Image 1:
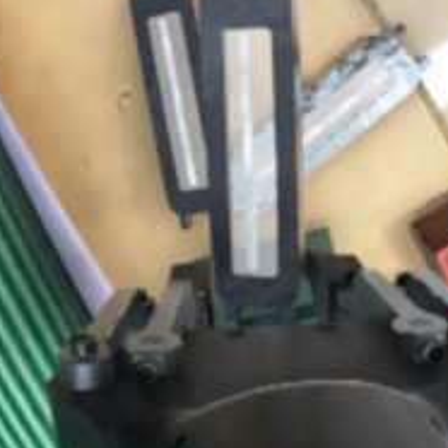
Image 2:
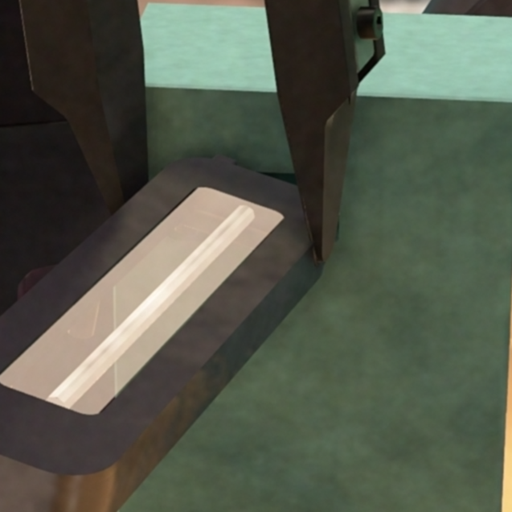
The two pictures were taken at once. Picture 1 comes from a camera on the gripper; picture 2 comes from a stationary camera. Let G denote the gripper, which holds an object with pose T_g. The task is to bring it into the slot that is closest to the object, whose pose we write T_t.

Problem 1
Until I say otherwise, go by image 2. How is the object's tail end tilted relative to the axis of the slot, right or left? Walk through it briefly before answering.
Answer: Leading end at (274, 193)
50 mm back along its center line: (172, 297)
If it were straight, that would be at (242, 303)
The difference has a component of 69.2 px left
At about 6.06 px/mm, that's 69.2 / 6.06 = 11.4 mm
Its tail end leans asin(11.4 / 50) = 13° that way, so its leading end points right
Answer: left
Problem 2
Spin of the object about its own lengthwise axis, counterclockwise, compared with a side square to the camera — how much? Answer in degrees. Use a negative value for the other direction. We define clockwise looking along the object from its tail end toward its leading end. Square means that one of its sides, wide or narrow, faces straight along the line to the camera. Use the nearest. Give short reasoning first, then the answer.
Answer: Across its leading end, its midline runs from (212, 172) to (336, 214)
Square to the camera, that would run from (226, 146) to (321, 240)
So it's rolled about 29° counterclockwise
Answer: 29
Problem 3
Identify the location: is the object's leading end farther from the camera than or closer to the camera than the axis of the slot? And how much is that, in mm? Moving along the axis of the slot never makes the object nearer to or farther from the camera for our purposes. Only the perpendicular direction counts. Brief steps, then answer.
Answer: Image 2: leading end at (274, 193), slot at (249, 207)
Image 1: leading end at (260, 318), slot at (276, 319)
Let g be the gap along the axis, d the offset away from image 2's camera, and s the offset to the right in image 2
s ≈ 3.5 mm
In image 2 it looks -3.7 mm out along the axis: 0.38 g + 0.92 d - 0.01 s = -3.7
In image 1 it looks 2.0 mm out along the axis: 0.91 g + 0.38 d + 0.16 s = 2.0
Solving: g = 3.9 mm, d = -5.6 mm
Answer: closer, 5.6 mm
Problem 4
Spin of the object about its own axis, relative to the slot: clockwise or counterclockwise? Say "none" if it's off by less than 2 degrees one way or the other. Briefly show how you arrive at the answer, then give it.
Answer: Across its leading end, its midline runs from (212, 172) to (336, 214)
Matched to the slot, that would run from (211, 184) to (337, 202)
So it's rolled about 11° clockwise
Answer: clockwise
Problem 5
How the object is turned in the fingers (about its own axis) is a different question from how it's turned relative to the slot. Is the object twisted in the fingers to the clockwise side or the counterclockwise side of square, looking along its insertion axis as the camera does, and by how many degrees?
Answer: the clockwise side, 18 degrees
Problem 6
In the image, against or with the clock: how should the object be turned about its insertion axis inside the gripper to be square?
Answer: against the clock
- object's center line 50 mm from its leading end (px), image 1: (256, 187)
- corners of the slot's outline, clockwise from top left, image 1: (235, 320), (318, 301), (319, 317), (232, 336)
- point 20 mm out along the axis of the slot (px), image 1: (262, 271)
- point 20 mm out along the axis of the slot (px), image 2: (237, 249)
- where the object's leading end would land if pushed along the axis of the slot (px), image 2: (276, 185)
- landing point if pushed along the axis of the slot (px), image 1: (263, 327)
